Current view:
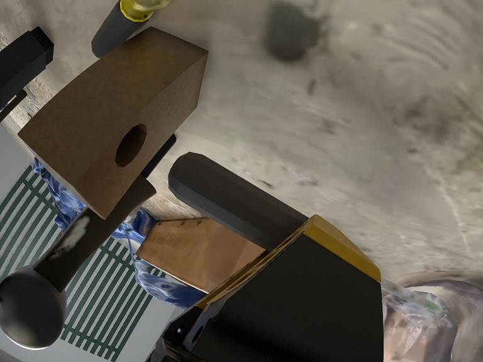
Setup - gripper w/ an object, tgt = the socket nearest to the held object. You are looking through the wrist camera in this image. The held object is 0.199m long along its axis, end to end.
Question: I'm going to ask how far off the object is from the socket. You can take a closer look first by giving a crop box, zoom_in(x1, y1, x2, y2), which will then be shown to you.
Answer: zoom_in(40, 0, 330, 290)
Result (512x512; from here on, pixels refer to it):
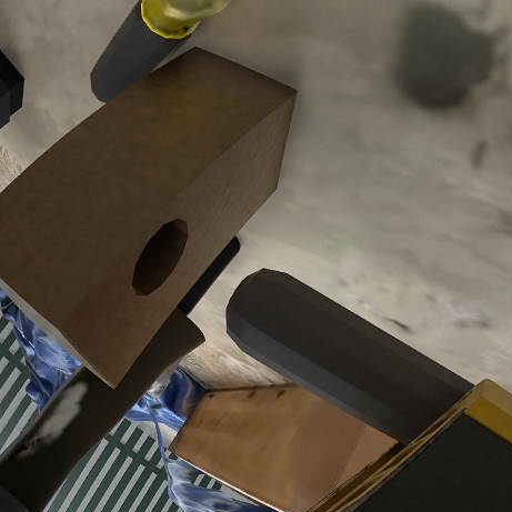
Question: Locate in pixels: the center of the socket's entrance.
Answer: [161, 258]
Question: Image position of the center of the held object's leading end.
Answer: [237, 294]
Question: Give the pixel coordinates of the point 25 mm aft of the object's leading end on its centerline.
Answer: [318, 343]
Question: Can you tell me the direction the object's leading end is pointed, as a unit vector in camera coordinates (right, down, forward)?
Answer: [-0.86, -0.50, -0.03]
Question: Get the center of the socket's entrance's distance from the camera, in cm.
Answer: 12.4 cm
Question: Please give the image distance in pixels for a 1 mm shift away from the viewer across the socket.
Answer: 1.5
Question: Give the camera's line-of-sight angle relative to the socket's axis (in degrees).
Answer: 65
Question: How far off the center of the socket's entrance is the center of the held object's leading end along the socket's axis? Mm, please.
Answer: 25.7 mm
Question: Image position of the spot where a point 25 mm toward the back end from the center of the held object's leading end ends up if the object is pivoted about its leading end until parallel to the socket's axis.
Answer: [317, 344]
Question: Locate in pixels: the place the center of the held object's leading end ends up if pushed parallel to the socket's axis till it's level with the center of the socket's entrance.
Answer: [163, 248]
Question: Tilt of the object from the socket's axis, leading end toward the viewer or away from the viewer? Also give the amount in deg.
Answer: 0°
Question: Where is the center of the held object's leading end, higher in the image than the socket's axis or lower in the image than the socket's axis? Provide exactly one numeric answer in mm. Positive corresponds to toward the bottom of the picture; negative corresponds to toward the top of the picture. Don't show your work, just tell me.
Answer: -2.6
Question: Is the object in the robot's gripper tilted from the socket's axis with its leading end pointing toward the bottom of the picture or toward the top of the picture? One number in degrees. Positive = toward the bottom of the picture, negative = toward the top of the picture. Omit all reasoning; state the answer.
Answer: 1
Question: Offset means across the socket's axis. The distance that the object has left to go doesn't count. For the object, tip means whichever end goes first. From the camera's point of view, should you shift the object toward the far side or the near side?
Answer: The far side
